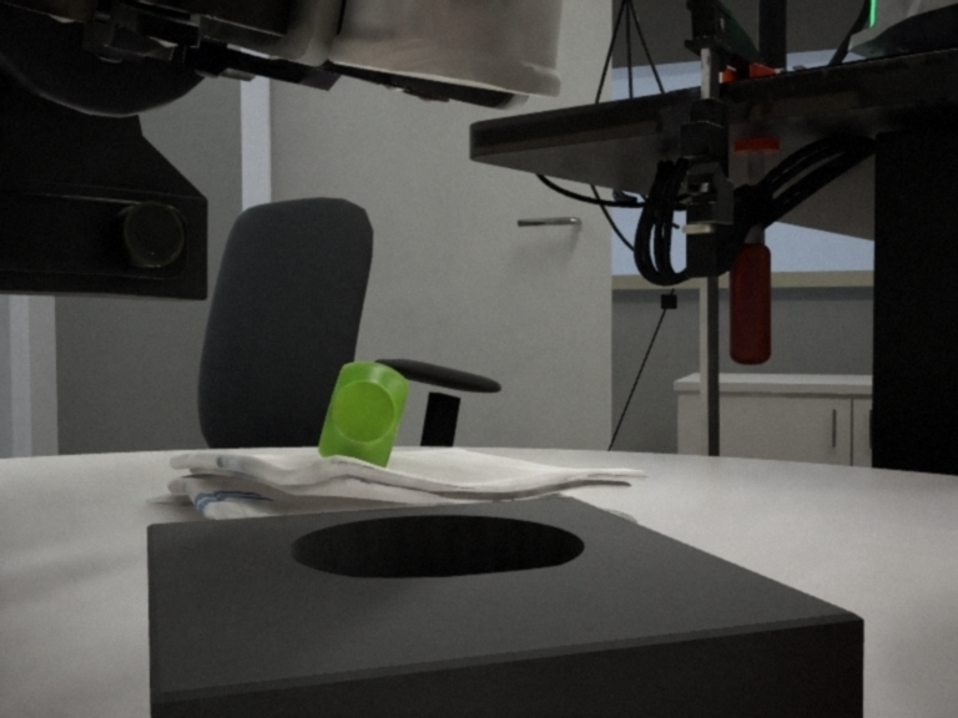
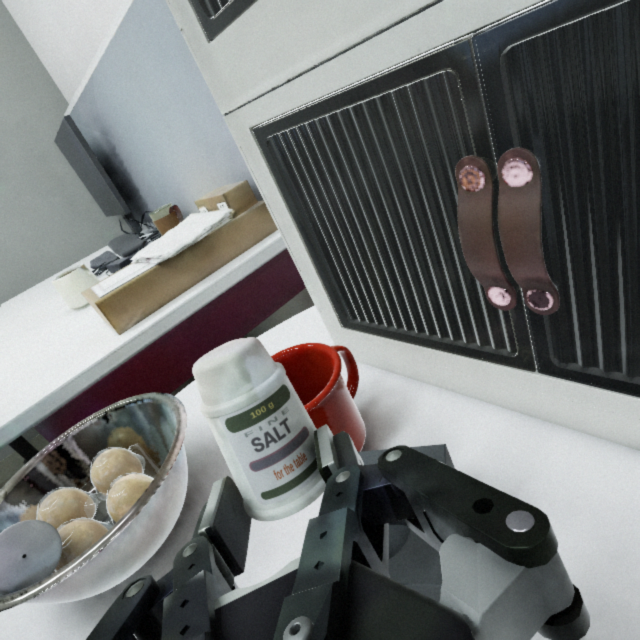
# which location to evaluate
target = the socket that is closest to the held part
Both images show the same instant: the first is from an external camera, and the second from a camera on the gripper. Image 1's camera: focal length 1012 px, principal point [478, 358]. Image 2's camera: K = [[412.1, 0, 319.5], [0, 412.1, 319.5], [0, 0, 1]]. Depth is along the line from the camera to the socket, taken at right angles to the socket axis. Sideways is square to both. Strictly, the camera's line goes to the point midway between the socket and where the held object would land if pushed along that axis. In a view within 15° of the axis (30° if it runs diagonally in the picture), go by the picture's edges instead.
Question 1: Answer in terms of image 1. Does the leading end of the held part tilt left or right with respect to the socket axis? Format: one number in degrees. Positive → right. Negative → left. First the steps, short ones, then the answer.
Leading end at [435, 81]
10 mm back along its center line: [443, 23]
If it were straight, that would be at [434, 24]
The difference has a component of 9.2 px right
At about 5.63 px/mm, that's 9.2 / 5.63 = 1.6 mm
Its top leans asin(1.6 / 10) = 9° that way, so its leading end points left
Final answer: -9
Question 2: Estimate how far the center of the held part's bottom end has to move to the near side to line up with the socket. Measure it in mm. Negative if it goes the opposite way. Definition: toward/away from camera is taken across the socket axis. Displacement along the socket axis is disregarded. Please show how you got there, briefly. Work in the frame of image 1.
Image 1: leading end at [435, 81], socket at [437, 543]
Image 2: leading end at [291, 483], socket at [372, 523]
Let g be the gap along the axis, d the offset away from image 1's camera, and s the offset to the right in image 1
s ≈ 0.1 mm
In image 1 it looks 81.6 mm out along the axis: 0.98 g + 0.22 d = 81.6
In image 2 it looks -21.7 mm across the axis (right is positive): -0.78 d - 0.62 s = -21.7
Solving: g = 77.0 mm, d = 27.7 mm
Final answer: 27.7
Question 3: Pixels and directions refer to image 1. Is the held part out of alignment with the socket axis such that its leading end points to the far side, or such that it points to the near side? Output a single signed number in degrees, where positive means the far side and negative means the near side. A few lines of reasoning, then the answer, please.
If it were straight, the held part would be seen about 103° from end-on
It's seen about 90° from end-on
Its top leans 103 - 90 = 13° to the near side, so its leading end points to the far side
Final answer: 13
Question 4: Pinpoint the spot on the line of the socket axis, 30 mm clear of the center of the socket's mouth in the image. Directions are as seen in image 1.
[436, 350]
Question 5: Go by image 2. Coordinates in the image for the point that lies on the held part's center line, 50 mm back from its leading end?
[241, 387]
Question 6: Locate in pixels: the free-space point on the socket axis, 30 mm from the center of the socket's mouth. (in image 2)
[354, 492]
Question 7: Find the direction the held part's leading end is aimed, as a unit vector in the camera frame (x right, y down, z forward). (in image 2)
[0.41, 0.89, 0.21]
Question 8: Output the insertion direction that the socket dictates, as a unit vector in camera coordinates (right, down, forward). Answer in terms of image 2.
[0.39, 0.79, 0.47]
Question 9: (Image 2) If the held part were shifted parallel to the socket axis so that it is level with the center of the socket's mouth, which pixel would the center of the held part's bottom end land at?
[353, 572]
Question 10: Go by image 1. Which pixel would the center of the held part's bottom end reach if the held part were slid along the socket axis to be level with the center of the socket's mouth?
[437, 509]
